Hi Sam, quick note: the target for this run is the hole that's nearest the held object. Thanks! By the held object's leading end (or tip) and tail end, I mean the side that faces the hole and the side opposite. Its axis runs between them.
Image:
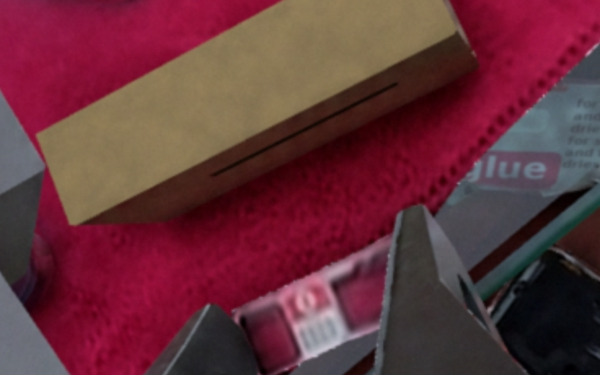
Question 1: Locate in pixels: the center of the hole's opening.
(301, 131)
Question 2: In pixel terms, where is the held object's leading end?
(320, 265)
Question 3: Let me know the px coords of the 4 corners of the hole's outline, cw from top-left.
(207, 176), (396, 82), (399, 84), (213, 176)
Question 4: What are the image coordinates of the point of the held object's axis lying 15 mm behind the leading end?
(352, 338)
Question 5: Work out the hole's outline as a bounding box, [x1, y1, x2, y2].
[207, 82, 399, 176]
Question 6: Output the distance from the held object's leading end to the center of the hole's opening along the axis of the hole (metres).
0.027 m
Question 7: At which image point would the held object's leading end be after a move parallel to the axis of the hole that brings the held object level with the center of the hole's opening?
(266, 139)
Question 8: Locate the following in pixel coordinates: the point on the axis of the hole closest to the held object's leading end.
(354, 252)
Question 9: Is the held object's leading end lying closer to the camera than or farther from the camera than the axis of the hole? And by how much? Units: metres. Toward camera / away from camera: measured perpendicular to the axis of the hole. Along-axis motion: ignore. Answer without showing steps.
closer, 0.006 m
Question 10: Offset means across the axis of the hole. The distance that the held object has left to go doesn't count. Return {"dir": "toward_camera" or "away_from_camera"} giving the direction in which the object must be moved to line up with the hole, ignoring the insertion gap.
{"dir": "away_from_camera"}
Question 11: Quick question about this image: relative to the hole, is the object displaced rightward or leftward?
It's displaced leftward.
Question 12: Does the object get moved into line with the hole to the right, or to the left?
right
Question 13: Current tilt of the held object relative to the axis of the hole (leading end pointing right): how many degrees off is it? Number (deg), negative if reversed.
-1
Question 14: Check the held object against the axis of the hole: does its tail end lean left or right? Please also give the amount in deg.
right, 1°
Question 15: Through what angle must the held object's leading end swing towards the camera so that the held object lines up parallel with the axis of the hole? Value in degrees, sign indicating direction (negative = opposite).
-1
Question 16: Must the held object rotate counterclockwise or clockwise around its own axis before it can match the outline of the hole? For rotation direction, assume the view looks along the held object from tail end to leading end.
clockwise
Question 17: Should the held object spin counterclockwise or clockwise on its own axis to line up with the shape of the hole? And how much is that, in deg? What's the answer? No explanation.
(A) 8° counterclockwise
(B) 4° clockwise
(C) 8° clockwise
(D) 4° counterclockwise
B
